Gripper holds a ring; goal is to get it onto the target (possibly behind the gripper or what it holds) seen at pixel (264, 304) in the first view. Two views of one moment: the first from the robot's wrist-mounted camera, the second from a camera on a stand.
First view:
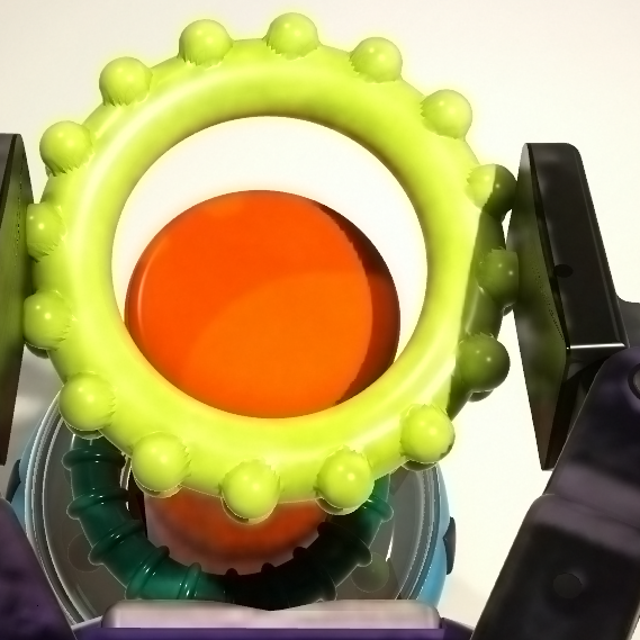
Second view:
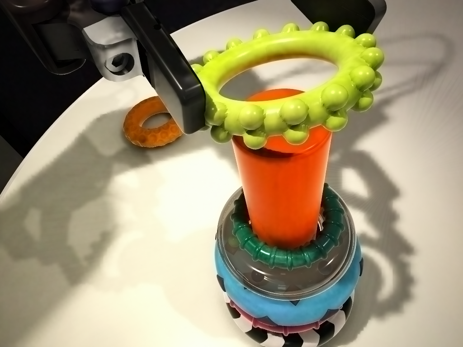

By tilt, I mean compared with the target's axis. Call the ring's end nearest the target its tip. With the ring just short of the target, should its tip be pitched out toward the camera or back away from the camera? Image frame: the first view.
Out toward the camera

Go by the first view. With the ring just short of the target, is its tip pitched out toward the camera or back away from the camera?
Back away from the camera
